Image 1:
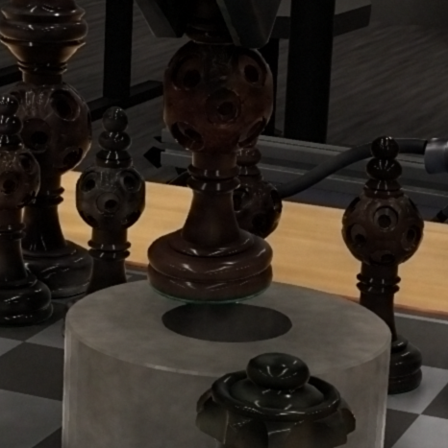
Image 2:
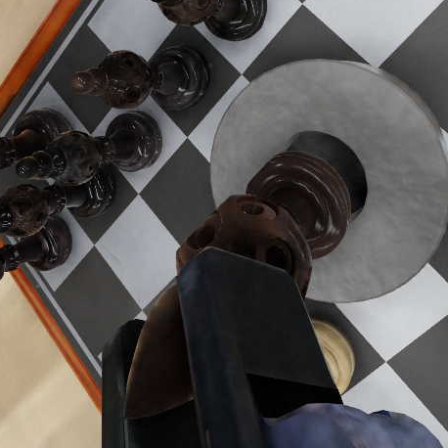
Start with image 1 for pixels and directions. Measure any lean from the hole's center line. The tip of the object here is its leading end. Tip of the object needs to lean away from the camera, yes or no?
No

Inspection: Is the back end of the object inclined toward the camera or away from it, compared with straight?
The back end is inclined 2.8° toward the camera.

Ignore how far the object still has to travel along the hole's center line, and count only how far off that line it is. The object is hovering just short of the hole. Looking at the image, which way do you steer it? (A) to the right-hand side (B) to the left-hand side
A

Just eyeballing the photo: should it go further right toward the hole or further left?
It should go further right.

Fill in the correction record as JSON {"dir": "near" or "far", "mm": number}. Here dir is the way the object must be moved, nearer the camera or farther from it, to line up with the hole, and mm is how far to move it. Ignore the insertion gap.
{"dir": "near", "mm": 1}

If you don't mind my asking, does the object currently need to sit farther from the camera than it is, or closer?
closer
